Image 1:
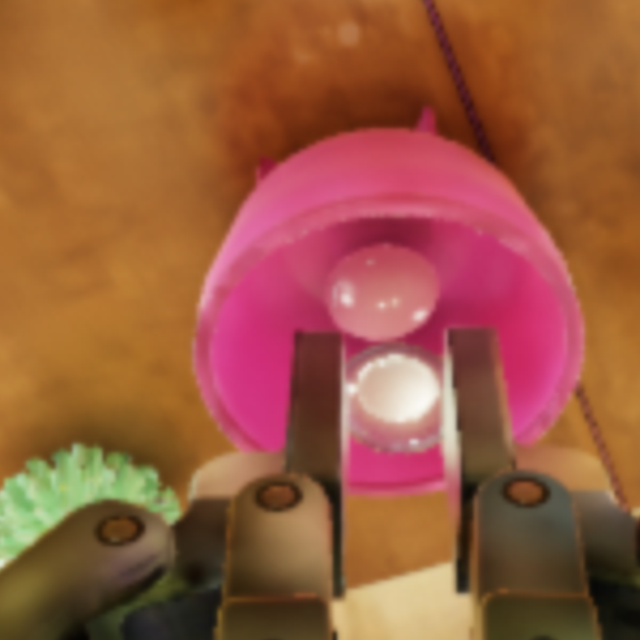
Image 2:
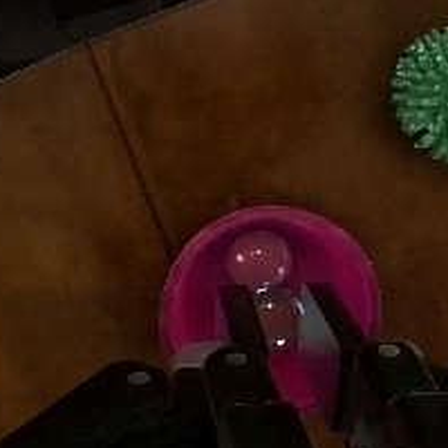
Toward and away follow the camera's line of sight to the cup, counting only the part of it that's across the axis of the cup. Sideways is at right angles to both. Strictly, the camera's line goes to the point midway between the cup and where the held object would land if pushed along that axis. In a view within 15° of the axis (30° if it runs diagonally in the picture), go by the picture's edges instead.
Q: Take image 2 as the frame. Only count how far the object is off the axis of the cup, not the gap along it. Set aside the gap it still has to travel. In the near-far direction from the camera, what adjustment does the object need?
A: Move it farther from the camera.
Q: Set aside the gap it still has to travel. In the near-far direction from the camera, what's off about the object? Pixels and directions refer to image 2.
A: It's too near the camera.
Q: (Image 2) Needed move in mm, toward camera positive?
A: -3 mm
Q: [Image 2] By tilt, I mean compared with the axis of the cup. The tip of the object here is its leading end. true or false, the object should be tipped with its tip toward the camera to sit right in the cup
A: false
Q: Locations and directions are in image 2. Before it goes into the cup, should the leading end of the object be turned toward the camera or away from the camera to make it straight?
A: away
